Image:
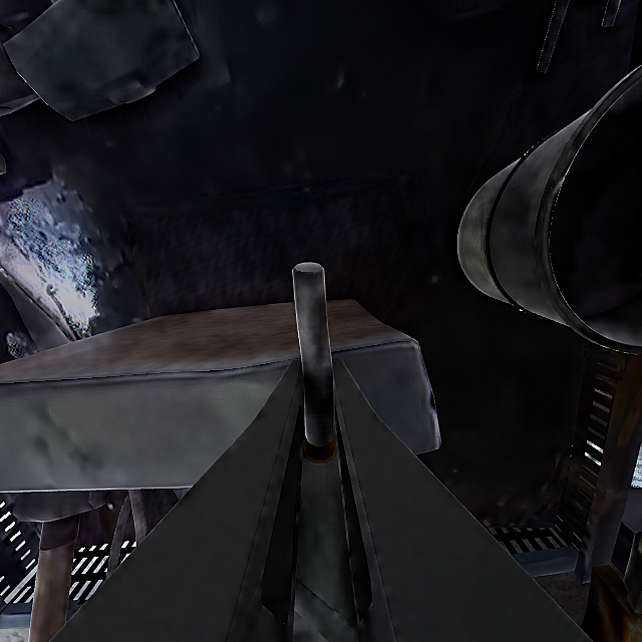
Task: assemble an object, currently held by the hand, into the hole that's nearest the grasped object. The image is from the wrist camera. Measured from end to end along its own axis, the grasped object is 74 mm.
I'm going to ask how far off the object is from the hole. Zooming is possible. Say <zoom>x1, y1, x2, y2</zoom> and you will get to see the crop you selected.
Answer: <zoom>230, 330, 380, 480</zoom>
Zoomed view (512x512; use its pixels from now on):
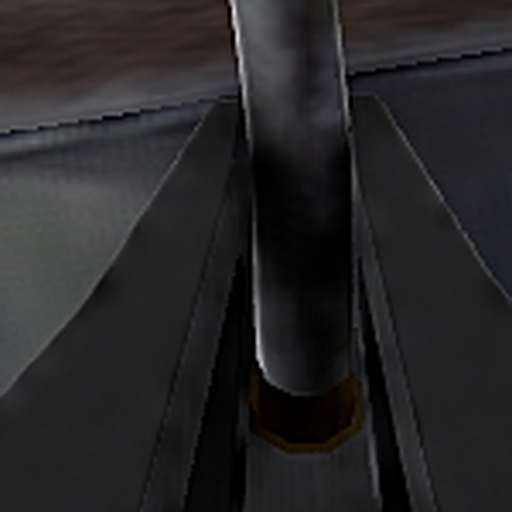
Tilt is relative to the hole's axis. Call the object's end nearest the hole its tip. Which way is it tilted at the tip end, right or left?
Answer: right
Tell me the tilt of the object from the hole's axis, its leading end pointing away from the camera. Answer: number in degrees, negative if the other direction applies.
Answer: +10
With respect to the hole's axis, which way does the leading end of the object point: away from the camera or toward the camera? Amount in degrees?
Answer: Away, 10°
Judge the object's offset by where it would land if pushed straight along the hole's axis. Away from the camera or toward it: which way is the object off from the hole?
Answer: away
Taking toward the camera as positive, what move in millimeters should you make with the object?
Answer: 3.5 mm
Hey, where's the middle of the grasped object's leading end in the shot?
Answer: (305, 357)
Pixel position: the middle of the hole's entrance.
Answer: (303, 399)
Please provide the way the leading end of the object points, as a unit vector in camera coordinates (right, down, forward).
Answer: [0.02, 0.83, 0.55]
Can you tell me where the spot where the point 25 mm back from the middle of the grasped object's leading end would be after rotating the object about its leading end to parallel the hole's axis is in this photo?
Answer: (316, 191)
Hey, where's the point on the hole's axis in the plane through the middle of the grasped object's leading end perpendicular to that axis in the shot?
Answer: (304, 381)
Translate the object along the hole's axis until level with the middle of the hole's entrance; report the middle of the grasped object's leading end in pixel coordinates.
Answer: (304, 375)
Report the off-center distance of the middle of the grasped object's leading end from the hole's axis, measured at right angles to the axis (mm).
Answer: 3.5 mm
